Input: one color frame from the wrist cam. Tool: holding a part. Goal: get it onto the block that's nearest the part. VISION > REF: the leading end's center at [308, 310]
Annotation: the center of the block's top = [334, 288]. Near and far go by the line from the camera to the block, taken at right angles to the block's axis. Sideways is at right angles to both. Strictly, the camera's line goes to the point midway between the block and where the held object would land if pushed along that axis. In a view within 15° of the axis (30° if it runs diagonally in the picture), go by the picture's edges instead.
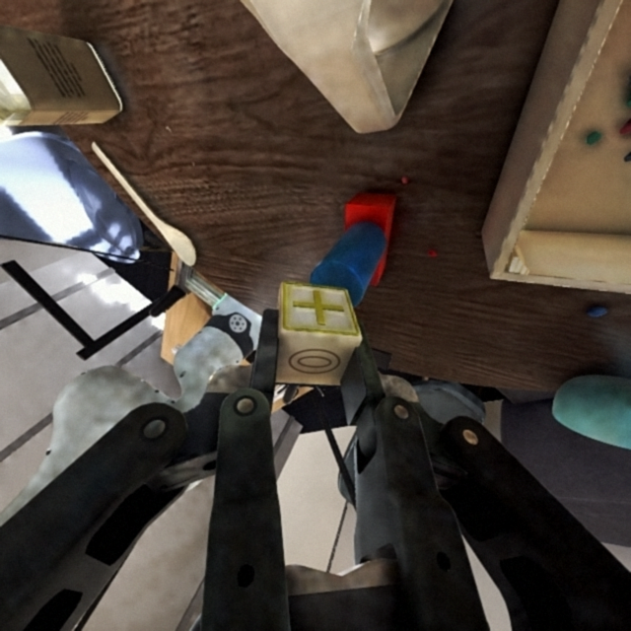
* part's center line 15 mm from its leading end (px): [310, 333]
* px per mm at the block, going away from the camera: 1.5
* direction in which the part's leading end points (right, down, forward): [-0.07, -0.65, 0.76]
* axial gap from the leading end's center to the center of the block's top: 21.5 mm
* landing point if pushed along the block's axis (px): [325, 286]
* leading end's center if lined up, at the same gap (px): [318, 313]
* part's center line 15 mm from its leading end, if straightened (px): [294, 331]

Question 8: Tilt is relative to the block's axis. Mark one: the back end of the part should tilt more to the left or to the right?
left

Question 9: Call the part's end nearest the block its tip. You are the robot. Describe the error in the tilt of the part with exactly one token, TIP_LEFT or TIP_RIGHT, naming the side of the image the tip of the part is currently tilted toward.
TIP_LEFT

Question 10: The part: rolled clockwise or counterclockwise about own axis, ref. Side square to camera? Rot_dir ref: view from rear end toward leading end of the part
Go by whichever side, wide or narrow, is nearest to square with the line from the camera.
clockwise

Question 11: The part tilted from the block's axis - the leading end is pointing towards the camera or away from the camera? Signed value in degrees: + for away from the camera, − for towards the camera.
13.2

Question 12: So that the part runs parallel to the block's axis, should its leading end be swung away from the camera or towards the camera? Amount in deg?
13.2° towards
